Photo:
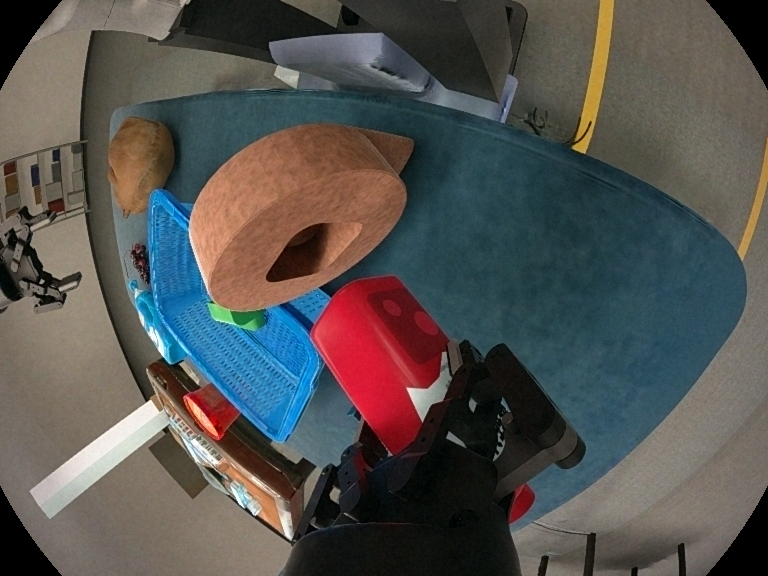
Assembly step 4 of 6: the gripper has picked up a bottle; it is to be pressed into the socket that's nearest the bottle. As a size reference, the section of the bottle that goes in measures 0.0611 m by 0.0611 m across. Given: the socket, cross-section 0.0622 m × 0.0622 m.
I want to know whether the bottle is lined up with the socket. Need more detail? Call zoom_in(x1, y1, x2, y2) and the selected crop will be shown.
zoom_in(130, 126, 580, 576)
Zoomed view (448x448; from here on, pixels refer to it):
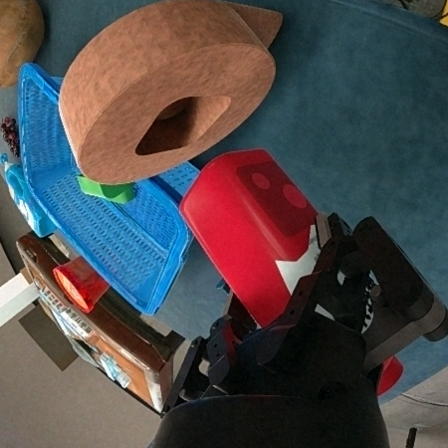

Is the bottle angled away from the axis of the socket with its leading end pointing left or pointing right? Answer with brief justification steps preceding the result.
Leading end at (221, 178)
50 mm back along its center line: (265, 236)
If it were straight, that would be at (260, 240)
The difference has a component of 5.7 px right
At about 1.53 px/mm, that's 5.7 / 1.53 = 3.7 mm
Its tail end leans asin(3.7 / 50) = 4° that way, so its leading end points left
Final answer: left

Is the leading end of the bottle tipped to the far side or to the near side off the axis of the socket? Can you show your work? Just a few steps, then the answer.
If it were straight, the bottle would be seen about 79° from end-on
It's seen about 68° from end-on
Its tail end leans 79 - 68 = 11° to the near side, so its leading end points to the far side
Final answer: far side

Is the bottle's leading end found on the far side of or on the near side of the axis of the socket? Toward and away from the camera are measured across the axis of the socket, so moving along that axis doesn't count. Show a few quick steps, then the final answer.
Leading end at (221, 178), socket at (183, 126)
Gap along the axis ≈ 41.4 mm
Pushed straight in, it lands at (192, 130)
Its miss has a component of 7.7 px to the far side
Scale that way ≈ 0.54 px/mm
Offset = 7.7 / 0.54 = 14.3 mm
Final answer: far side
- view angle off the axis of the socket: 67°
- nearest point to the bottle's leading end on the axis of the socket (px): (214, 177)
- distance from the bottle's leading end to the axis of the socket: 14.7 mm
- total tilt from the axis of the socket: 12°
